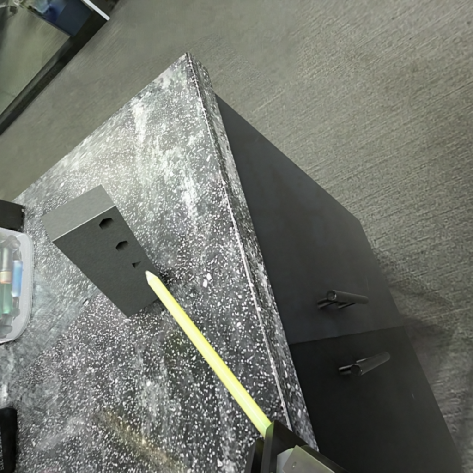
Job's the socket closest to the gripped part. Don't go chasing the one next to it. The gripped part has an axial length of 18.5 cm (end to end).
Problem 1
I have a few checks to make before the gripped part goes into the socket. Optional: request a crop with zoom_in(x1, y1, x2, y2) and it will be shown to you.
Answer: zoom_in(80, 230, 180, 330)
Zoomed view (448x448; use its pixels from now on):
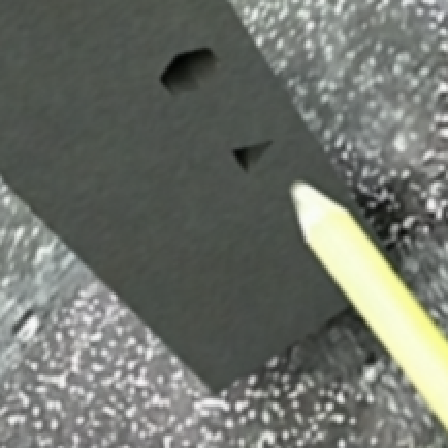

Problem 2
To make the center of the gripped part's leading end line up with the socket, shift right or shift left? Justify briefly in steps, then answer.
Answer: Leading end at (295, 185), socket at (190, 71)
Gap along the axis ≈ 29.7 mm
Pushed straight in, it lands at (217, 63)
Its miss has a component of 27.1 px right
Scale that way ≈ 6.27 px/mm
Offset = 27.1 / 6.27 = 4.3 mm
Answer: Left

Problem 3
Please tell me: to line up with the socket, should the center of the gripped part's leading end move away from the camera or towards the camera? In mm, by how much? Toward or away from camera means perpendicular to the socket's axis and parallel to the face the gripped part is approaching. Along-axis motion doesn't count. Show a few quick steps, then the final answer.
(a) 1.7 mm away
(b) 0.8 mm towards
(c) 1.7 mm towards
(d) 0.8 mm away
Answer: Leading end at (295, 185), socket at (190, 71)
Gap along the axis ≈ 29.7 mm
Pushed straight in, it lands at (217, 63)
Its miss has a component of 7.0 px away from the camera
Scale that way ≈ 4.05 px/mm
Offset = 7.0 / 4.05 = 1.7 mm
Answer: c

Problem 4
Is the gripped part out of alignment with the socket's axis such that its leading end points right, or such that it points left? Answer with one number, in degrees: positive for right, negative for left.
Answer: -3

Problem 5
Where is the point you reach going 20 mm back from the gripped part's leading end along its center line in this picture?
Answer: (360, 270)

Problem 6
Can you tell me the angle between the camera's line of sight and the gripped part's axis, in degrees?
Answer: 53

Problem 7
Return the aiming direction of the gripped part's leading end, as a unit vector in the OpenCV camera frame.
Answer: [-0.62, -0.59, 0.52]

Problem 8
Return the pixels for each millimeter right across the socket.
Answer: 6.3

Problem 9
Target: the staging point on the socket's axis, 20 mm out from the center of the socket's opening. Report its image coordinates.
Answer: (241, 152)

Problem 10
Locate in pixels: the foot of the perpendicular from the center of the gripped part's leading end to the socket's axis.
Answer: (267, 194)
